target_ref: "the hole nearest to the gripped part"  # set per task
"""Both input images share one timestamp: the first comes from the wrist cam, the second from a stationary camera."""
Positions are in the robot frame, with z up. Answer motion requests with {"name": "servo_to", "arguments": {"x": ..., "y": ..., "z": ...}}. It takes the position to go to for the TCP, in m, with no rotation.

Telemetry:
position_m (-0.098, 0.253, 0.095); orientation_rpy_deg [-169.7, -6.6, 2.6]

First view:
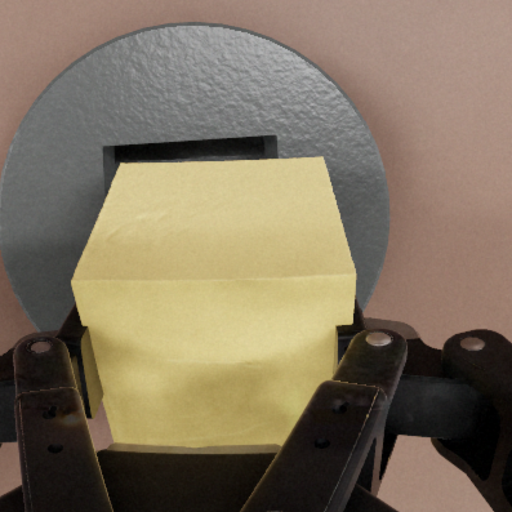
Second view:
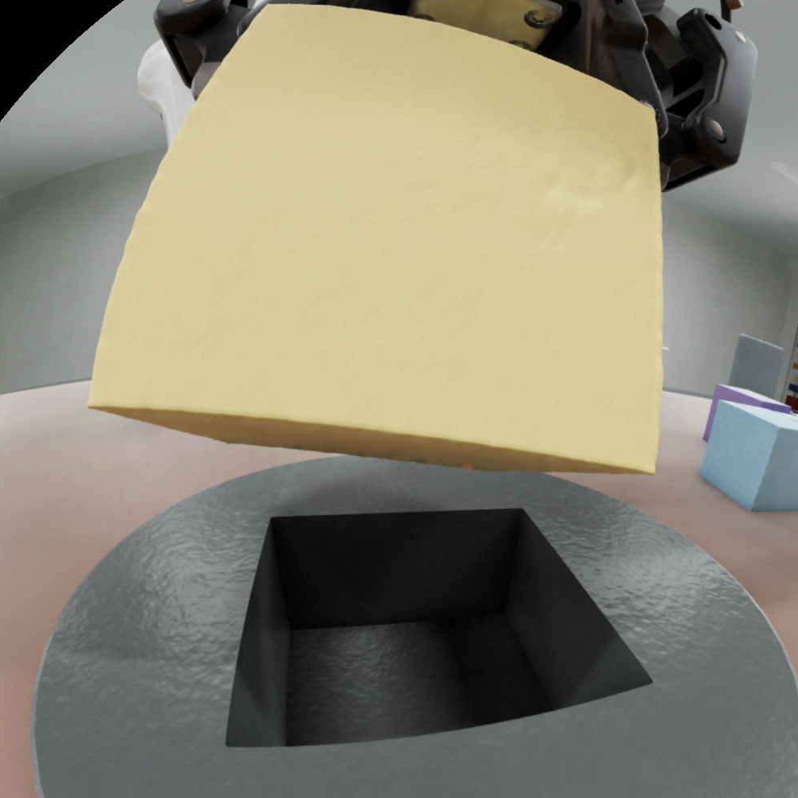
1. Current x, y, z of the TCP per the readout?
(-0.098, 0.253, 0.095)
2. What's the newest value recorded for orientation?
[-169.7, -6.6, 2.6]
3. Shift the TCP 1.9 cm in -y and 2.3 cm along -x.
{"name": "servo_to", "arguments": {"x": -0.121, "y": 0.234, "z": 0.095}}
